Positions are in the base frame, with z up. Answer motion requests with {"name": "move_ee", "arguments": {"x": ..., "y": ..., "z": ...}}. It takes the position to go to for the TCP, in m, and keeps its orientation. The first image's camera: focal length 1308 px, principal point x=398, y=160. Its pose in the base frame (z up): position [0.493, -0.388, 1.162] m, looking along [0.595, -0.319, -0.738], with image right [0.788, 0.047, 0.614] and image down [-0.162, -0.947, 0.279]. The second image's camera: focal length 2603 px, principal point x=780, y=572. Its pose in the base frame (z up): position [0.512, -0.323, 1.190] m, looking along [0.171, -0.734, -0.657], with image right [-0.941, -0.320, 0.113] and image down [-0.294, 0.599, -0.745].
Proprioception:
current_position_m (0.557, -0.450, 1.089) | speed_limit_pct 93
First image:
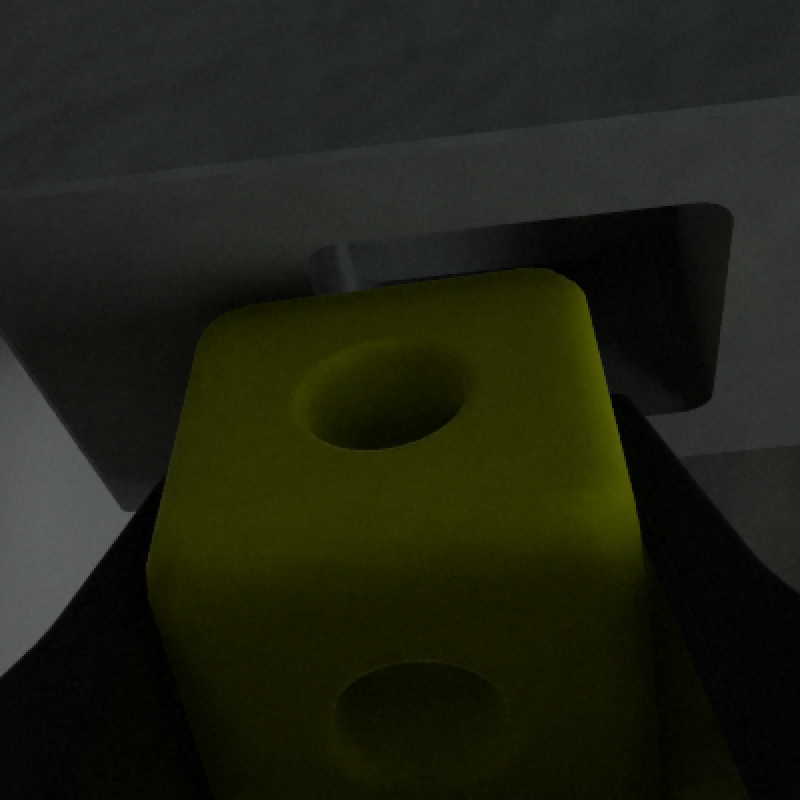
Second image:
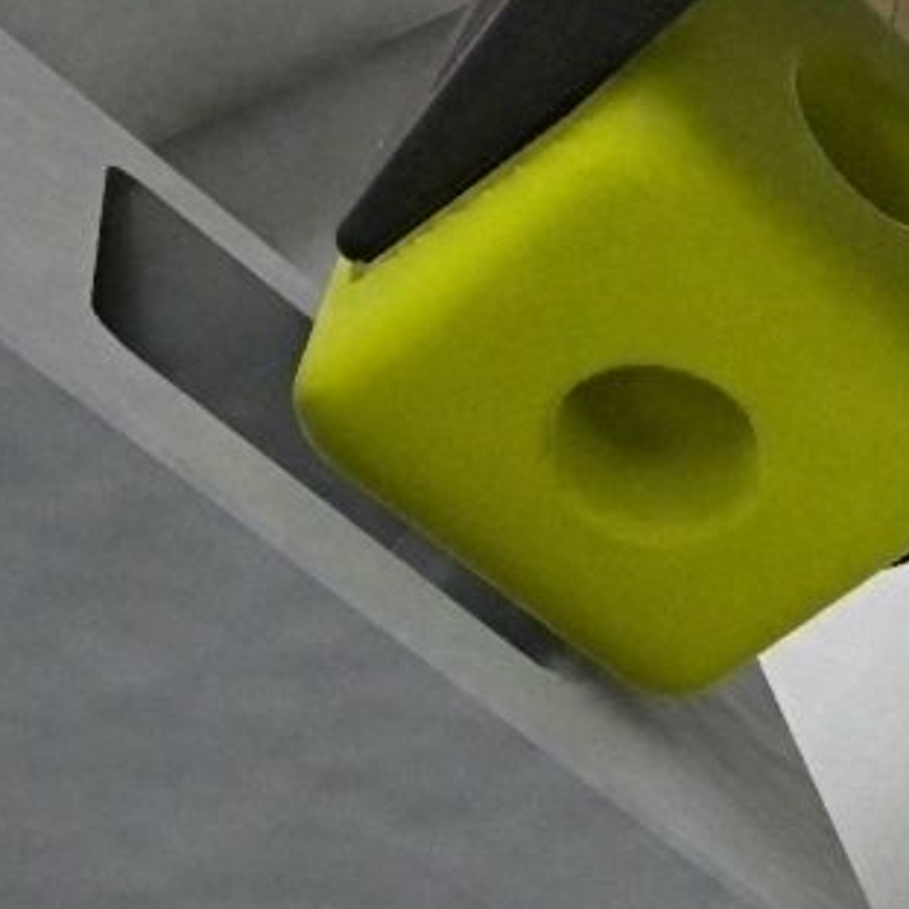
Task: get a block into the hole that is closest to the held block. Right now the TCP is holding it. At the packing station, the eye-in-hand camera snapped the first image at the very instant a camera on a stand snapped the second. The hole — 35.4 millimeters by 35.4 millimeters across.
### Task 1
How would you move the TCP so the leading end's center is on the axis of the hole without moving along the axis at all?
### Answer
{"name": "move_ee", "arguments": {"x": 0.564, "y": -0.445, "z": 1.097}}
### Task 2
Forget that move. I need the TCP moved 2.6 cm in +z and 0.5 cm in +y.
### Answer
{"name": "move_ee", "arguments": {"x": 0.557, "y": -0.445, "z": 1.115}}
